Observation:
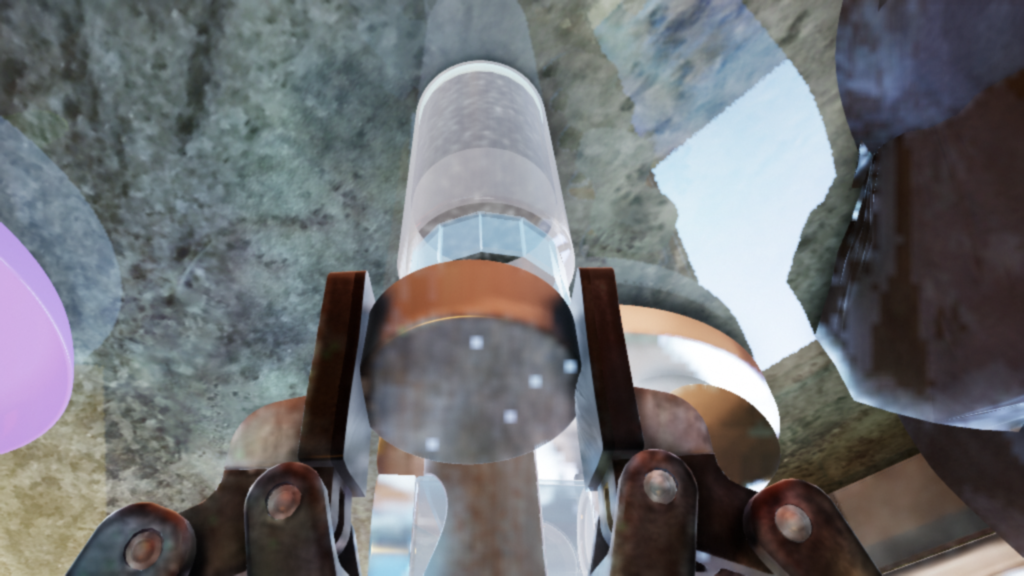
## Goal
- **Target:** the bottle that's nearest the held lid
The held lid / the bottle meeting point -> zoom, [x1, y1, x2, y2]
[270, 180, 590, 500]
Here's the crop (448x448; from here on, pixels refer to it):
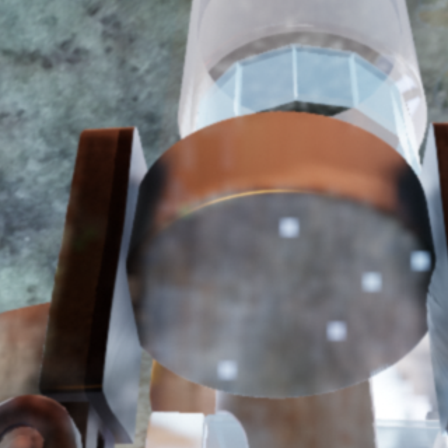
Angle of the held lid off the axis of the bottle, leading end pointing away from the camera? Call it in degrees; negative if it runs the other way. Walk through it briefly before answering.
Leading end at [281, 224]
10 mm back along its center line: [282, 276]
If it were straight, that would be at [282, 278]
The difference has a component of 1.7 px toward the camera
At about 4.68 px/mm, that's 1.7 / 4.68 = 0.4 mm
Its tail end leans asin(0.4 / 10) = 2° that way, so its leading end points away from the camera
=> 2
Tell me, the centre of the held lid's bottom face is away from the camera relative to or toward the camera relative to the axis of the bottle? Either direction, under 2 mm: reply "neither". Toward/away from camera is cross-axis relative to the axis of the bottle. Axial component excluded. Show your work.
Leading end at [281, 224], bottle at [305, 184]
Gap along the axis ≈ 11.7 mm
Pushed straight on, it lands at [281, 169]
Its miss has a component of 15.3 px toward the camera
Scale that way ≈ 4.57 px/mm
Offset = 15.3 / 4.57 = 3.3 mm
=> toward
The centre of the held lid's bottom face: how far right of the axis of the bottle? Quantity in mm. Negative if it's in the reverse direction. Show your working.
Leading end at [281, 224], bottle at [305, 184]
Gap along the axis ≈ 11.7 mm
Pushed straight on, it lands at [281, 169]
Its miss has a component of 24.2 px left
Scale that way ≈ 6.36 px/mm
Offset = 24.2 / 6.36 = 3.8 mm
=> -3.8
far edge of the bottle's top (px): [306, 259]
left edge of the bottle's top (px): [189, 187]
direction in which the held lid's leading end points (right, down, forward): [-0.06, -0.65, 0.76]
